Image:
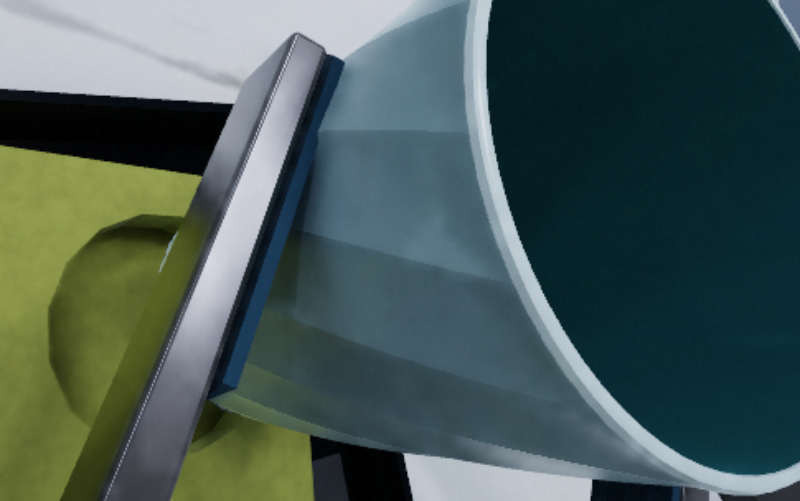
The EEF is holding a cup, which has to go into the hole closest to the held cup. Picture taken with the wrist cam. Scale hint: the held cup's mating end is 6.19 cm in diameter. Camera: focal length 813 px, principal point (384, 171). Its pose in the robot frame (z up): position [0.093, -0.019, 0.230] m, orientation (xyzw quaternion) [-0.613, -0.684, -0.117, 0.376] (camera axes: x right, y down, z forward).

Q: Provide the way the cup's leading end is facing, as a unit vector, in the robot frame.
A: [-0.06, 0.11, -0.99]
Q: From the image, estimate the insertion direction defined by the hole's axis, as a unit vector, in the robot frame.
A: [0.00, 0.00, -1.00]
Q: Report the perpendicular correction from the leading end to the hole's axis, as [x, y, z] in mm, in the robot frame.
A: [4.5, -12.7, 0.0]
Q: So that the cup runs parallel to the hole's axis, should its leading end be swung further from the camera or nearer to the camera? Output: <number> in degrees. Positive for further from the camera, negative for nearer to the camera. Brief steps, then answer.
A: If it were straight, the cup would be seen about 36° from end-on
It's seen about 29° from end-on
Its tail end leans 36 - 29 = 7° nearer to the camera, so its leading end points further from the camera
Answer: -7
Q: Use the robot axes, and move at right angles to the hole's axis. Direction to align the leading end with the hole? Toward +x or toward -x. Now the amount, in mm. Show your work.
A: Move toward the bottom of the picture ≈ -0.8 mm, along [0.92, 0.39, 0.00]
Move further from the camera ≈ -13.4 mm, along [-0.39, 0.92, 0.00]
x: -0.8 × 0.92 + -13.4 × -0.39 = 4.5 mm
Answer: 4.5 mm +x
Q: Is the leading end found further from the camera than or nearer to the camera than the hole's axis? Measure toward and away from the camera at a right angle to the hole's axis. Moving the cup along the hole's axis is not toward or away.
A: further
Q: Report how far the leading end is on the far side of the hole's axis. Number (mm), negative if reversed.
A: 13.4
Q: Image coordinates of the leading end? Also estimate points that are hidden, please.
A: (268, 299)
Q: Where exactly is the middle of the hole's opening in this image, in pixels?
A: (169, 330)
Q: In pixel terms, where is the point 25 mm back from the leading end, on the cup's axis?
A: (318, 283)
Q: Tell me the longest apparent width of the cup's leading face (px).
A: 231
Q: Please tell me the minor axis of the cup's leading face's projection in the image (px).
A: 205
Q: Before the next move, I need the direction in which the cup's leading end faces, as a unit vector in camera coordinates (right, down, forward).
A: [-0.58, 0.27, 0.77]
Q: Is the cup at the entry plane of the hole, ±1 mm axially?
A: no
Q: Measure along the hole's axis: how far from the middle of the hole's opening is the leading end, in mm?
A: 27.7 mm
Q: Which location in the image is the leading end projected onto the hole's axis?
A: (224, 311)
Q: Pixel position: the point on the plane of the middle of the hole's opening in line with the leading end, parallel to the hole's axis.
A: (212, 318)
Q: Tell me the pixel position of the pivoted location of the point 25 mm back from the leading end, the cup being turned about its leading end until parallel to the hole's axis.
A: (328, 278)
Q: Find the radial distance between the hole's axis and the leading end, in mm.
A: 13.5
